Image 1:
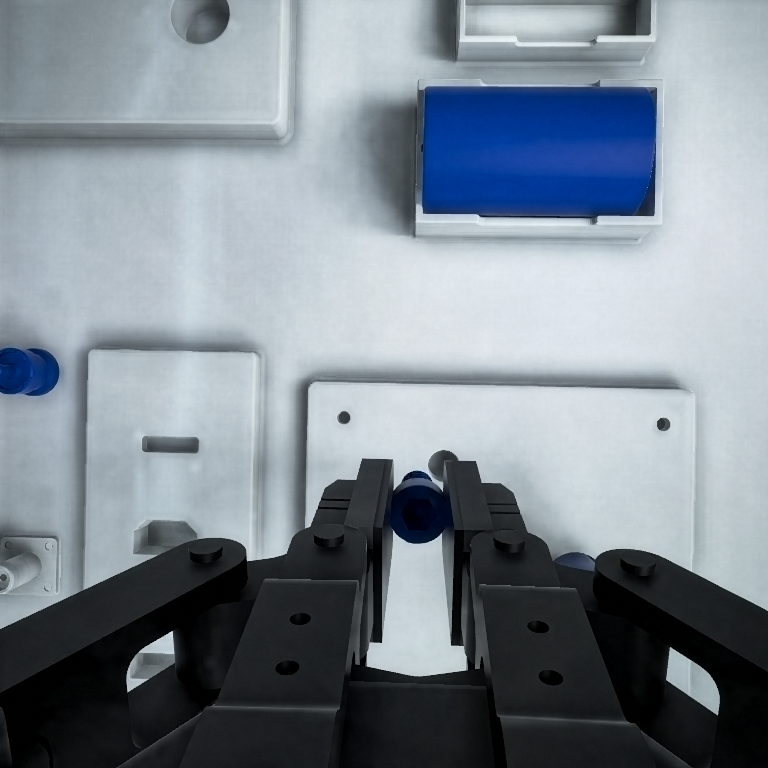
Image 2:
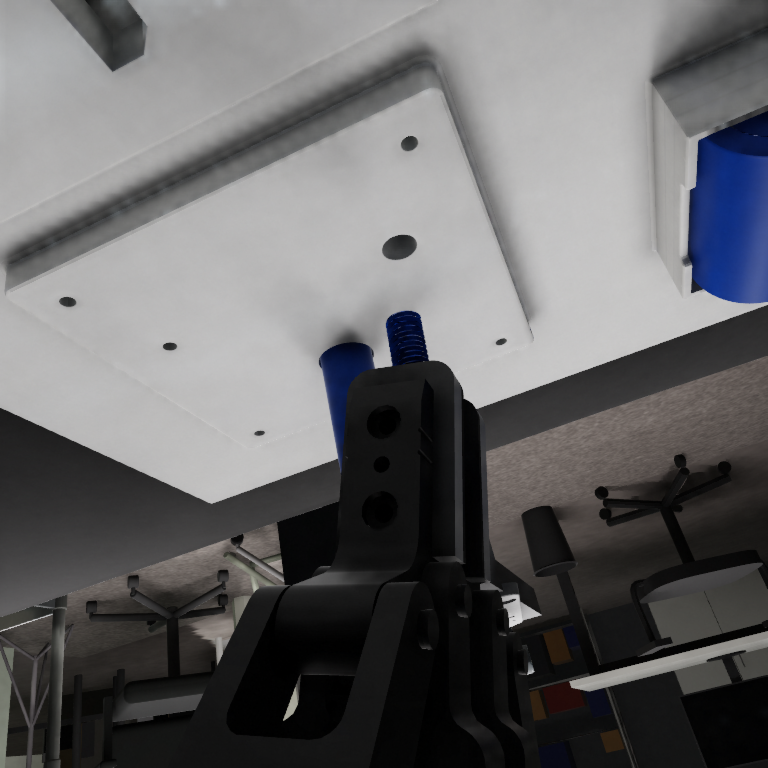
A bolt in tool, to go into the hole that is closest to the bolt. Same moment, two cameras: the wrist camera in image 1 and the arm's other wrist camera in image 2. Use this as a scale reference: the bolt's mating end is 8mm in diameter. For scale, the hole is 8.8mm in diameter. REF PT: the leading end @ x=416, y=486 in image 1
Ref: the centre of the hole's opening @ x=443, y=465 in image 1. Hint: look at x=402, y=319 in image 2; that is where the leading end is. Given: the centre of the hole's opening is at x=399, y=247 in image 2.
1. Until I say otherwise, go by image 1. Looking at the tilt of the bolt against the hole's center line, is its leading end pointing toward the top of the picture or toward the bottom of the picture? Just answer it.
Up
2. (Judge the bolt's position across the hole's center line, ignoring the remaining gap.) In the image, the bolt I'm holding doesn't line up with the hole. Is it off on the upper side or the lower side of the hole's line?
lower
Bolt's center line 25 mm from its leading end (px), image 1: x=418, y=511
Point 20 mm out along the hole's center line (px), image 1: x=446, y=474
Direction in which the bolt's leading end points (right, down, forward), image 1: [0.04, -0.07, 1.00]
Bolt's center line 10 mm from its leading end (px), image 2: x=409, y=357
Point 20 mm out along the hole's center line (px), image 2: x=417, y=309
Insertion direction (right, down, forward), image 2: [-0.20, -0.84, 0.50]
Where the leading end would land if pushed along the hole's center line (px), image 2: x=380, y=233
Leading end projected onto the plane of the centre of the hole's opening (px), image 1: x=416, y=473
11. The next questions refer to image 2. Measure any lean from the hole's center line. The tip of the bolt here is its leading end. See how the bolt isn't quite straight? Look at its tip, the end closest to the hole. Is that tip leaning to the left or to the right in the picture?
Right
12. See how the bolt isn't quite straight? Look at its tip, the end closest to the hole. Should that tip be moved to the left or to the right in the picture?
Left
